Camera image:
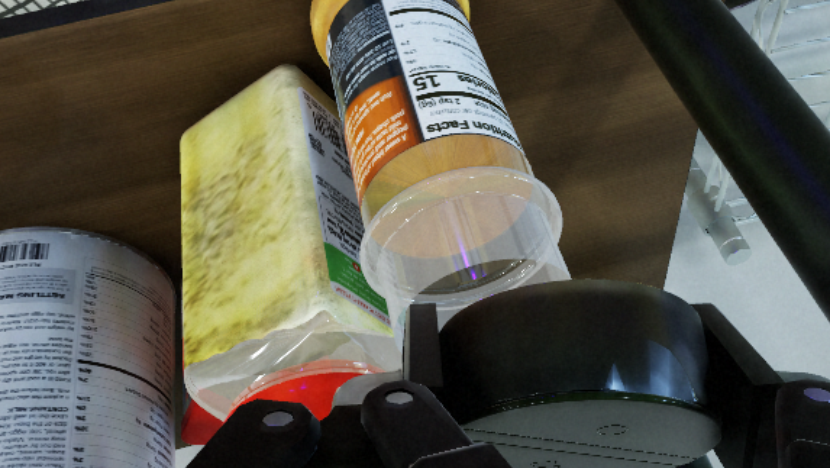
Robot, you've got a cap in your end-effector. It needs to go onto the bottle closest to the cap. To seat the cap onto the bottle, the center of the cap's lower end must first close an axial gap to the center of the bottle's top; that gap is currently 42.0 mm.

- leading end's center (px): (566, 341)
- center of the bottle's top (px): (466, 254)
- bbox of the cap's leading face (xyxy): [436, 278, 701, 389]
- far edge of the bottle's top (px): (487, 304)
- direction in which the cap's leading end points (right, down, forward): [-0.01, -0.85, 0.53]
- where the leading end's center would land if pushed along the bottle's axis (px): (510, 199)
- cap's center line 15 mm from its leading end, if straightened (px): (591, 404)
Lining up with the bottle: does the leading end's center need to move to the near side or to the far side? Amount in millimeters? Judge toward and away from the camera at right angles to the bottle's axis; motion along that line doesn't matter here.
far side, 15.1 mm
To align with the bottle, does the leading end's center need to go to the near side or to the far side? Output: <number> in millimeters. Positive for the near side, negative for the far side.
-15.1
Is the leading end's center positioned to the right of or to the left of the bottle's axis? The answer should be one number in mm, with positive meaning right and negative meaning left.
15.2
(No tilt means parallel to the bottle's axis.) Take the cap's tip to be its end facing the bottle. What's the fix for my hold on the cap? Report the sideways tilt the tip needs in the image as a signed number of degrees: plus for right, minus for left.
-14°
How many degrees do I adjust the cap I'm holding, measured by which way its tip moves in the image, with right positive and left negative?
-14°
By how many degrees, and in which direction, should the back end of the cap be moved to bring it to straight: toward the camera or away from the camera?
4°, toward the camera
